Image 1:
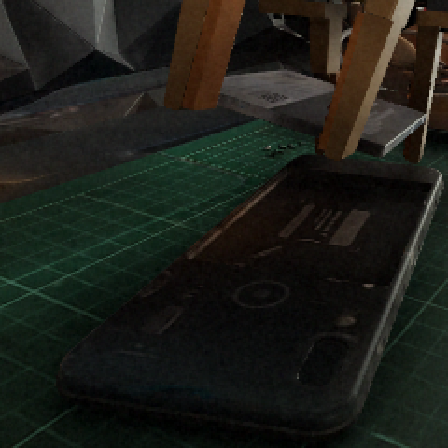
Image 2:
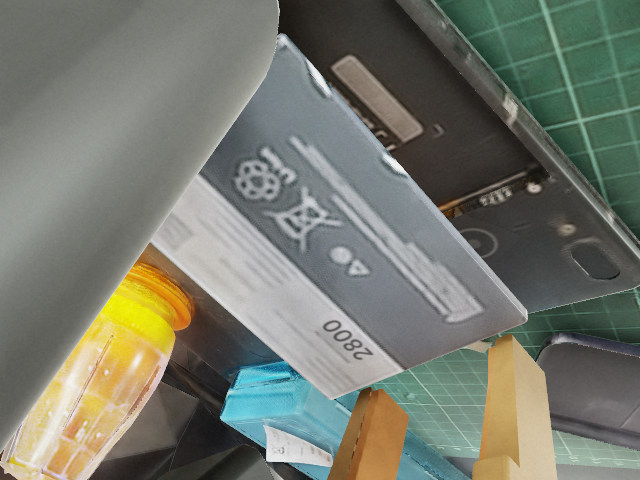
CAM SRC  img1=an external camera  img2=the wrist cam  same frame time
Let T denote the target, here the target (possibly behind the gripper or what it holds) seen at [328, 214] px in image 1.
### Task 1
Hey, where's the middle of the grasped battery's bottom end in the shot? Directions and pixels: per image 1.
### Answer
(323, 110)
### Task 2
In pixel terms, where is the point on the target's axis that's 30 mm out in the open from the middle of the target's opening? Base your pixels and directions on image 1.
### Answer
(331, 133)
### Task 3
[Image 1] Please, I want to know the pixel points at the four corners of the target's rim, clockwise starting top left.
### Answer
(181, 258), (287, 166), (433, 183), (390, 286)
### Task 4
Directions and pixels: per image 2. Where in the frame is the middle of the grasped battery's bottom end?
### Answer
(313, 250)
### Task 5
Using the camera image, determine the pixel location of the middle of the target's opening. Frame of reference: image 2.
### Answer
(355, 126)
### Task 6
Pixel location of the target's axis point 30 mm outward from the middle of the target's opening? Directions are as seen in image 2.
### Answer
(323, 212)
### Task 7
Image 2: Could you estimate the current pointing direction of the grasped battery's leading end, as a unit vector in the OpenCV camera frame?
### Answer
[0.24, -0.60, 0.76]
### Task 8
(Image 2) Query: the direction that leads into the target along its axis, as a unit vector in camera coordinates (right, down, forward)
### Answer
[0.28, -0.77, 0.58]
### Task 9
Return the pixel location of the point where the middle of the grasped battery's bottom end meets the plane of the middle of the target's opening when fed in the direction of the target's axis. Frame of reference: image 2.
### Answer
(355, 135)
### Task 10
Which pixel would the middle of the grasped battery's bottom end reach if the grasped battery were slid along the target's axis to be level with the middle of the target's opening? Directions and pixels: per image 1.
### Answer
(320, 216)
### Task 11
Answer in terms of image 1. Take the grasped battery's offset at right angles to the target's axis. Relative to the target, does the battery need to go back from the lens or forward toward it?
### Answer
Back from the lens, 1.5 mm.
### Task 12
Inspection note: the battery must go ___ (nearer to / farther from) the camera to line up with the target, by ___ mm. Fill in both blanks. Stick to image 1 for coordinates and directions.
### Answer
Farther from, 1.5 mm
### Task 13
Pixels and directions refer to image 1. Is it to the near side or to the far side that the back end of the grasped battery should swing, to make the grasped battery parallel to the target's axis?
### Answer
near side
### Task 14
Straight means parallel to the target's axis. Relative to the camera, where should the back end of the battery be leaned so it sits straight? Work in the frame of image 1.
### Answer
Toward the camera
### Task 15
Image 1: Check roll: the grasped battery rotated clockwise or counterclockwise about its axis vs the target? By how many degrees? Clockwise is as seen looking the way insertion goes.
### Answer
clockwise, 1°
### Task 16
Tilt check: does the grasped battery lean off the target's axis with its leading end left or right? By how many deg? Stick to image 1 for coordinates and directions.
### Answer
left, 14°
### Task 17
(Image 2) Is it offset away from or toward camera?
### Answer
Away
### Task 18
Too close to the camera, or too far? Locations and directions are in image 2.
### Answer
Too far.
